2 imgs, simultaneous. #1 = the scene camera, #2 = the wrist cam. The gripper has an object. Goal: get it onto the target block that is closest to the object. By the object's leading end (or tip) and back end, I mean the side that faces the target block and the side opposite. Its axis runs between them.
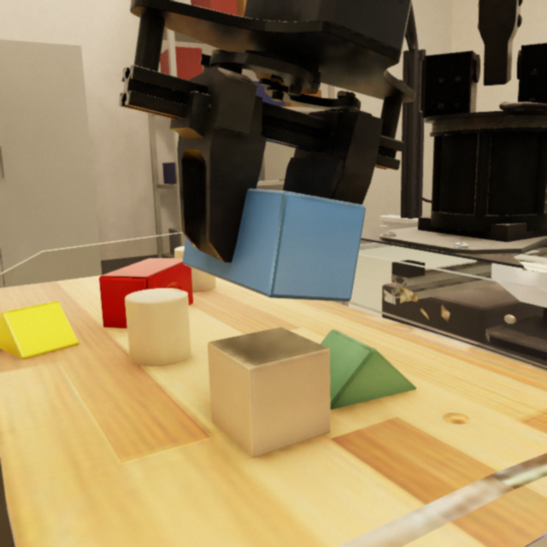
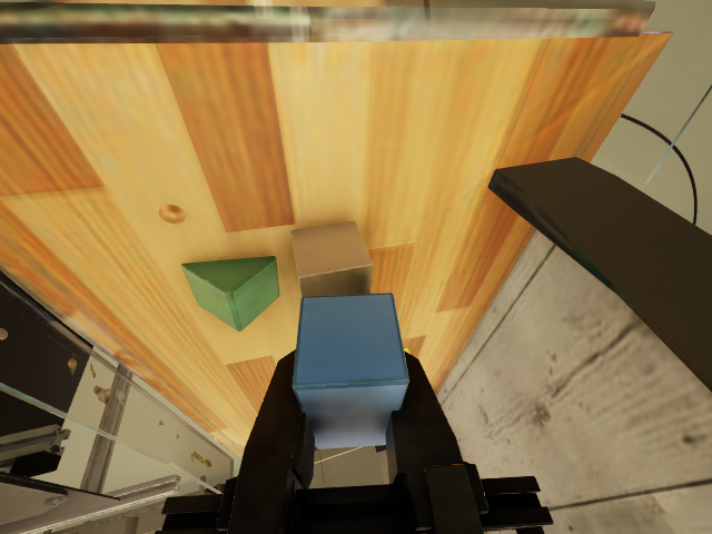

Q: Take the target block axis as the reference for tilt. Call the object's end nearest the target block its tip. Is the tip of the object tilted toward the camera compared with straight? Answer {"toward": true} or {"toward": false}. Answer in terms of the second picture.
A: {"toward": false}

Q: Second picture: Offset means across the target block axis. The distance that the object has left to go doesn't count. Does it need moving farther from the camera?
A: No.

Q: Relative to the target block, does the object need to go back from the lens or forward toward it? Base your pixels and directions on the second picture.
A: Forward toward the lens, 4.3 mm.

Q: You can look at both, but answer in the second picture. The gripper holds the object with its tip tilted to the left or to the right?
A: The tip is tilted to the right.
